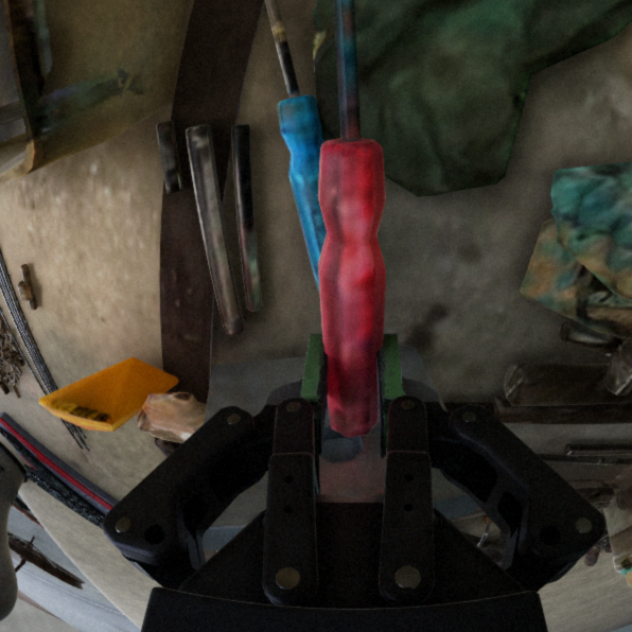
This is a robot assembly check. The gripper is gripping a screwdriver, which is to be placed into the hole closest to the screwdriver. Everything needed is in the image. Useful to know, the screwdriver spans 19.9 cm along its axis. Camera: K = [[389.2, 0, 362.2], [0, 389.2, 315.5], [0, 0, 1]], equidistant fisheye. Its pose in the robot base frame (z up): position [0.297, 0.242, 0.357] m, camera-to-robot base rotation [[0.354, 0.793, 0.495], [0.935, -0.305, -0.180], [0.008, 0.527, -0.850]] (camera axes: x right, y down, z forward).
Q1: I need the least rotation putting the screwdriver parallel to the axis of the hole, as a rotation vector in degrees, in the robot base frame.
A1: [-1, -3, -1]

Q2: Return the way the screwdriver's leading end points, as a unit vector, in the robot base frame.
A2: [0.93, -0.35, -0.05]

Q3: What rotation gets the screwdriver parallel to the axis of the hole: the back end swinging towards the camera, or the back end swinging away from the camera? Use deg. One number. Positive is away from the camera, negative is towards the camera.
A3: 3

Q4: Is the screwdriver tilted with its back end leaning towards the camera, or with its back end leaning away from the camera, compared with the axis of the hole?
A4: towards

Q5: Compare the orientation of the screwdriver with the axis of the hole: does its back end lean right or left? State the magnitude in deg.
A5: 1 deg left

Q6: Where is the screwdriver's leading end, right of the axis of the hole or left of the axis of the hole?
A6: right

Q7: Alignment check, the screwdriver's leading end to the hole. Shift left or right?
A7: left

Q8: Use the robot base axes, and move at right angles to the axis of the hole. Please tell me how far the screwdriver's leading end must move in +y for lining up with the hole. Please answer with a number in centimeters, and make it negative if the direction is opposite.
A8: -0.72

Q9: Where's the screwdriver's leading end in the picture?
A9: (353, 420)

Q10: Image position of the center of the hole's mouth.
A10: (338, 443)

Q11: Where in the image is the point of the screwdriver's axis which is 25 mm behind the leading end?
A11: (352, 383)

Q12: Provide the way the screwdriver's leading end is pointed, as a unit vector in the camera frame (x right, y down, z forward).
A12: [0.00, 0.82, 0.57]

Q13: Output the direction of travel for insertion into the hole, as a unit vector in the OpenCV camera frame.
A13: [-0.01, 0.85, 0.53]

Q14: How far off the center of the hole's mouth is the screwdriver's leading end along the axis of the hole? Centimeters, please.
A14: 1.55 cm

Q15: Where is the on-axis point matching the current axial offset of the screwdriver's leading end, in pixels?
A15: (337, 422)

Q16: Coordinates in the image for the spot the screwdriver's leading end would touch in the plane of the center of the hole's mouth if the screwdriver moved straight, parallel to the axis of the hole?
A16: (353, 441)
